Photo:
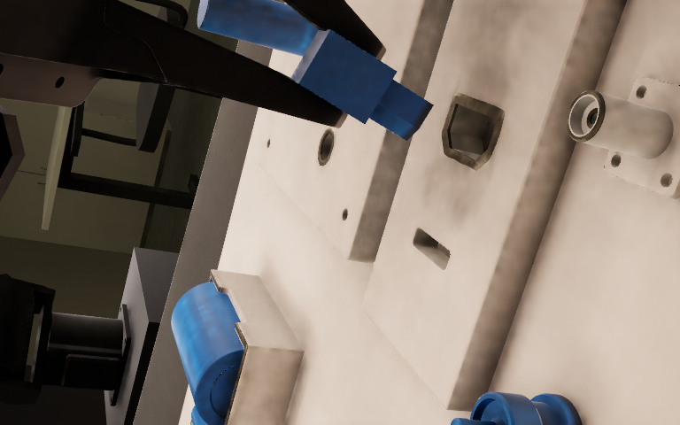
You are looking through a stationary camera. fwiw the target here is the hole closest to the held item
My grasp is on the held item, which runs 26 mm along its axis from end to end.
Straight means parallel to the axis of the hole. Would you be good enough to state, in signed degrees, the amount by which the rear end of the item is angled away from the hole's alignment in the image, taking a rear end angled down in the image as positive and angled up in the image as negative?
-18°
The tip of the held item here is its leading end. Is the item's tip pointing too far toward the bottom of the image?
Yes
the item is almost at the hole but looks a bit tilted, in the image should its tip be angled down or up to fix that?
its tip should be angled up.
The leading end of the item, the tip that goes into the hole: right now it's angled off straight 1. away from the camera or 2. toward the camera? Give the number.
2
